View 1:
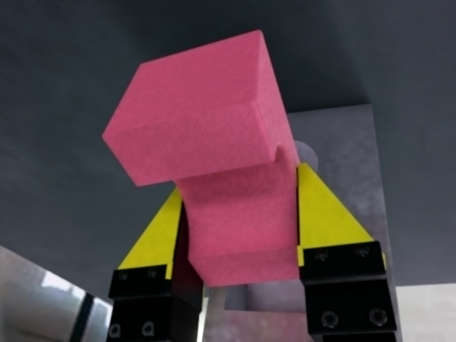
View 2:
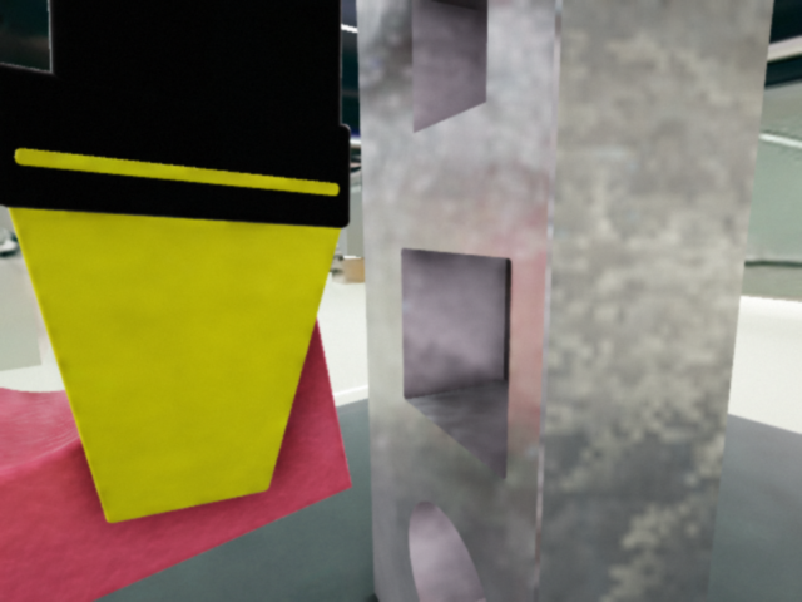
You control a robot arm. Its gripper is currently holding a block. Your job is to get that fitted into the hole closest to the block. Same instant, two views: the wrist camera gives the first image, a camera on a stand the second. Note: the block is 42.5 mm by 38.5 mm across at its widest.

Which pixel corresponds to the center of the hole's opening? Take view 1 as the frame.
[274, 268]
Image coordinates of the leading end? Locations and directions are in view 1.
[260, 240]
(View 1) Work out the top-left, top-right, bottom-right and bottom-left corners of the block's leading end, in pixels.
[217, 211], [310, 197], [316, 277], [206, 287]
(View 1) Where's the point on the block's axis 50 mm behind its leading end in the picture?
[218, 149]
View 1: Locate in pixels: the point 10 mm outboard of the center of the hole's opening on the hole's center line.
[270, 259]
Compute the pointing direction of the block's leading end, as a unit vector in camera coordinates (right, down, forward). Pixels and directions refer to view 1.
[0.33, 0.70, 0.63]
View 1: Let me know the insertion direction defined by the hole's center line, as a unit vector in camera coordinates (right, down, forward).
[0.29, 0.61, 0.74]
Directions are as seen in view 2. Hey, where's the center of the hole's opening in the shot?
[444, 345]
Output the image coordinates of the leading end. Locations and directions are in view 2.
[295, 351]
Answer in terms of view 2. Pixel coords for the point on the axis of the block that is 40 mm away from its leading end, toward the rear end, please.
[43, 421]
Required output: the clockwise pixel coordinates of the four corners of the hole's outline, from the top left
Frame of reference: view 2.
[401, 247], [511, 258], [506, 481], [403, 398]
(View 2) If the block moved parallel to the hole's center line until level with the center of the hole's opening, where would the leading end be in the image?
[442, 332]
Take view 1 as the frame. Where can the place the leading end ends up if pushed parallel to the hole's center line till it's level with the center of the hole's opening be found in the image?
[276, 273]
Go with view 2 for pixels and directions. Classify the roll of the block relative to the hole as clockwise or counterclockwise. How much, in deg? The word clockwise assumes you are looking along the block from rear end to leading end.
Counterclockwise, 5°
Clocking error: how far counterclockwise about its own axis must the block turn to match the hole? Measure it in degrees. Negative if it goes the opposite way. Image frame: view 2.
-5
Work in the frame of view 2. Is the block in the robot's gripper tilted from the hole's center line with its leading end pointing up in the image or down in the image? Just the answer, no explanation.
Up
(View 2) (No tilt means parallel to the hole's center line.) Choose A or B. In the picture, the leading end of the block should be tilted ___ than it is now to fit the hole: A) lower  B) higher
A
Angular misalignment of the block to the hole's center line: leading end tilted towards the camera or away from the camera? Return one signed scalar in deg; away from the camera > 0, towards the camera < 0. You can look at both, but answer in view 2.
+1
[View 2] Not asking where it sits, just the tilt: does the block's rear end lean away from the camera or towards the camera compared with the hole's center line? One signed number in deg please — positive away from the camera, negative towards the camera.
-1
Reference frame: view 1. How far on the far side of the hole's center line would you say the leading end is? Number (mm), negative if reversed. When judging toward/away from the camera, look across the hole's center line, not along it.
-2.8
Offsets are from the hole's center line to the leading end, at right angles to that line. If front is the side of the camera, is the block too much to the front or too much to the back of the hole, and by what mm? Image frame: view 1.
Too much to the front, 2.8 mm.
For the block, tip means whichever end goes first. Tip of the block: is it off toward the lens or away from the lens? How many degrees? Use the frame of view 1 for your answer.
Toward the lens, 8°
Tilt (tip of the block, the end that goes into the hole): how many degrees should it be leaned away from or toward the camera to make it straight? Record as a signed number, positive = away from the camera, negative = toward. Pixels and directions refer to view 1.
8°
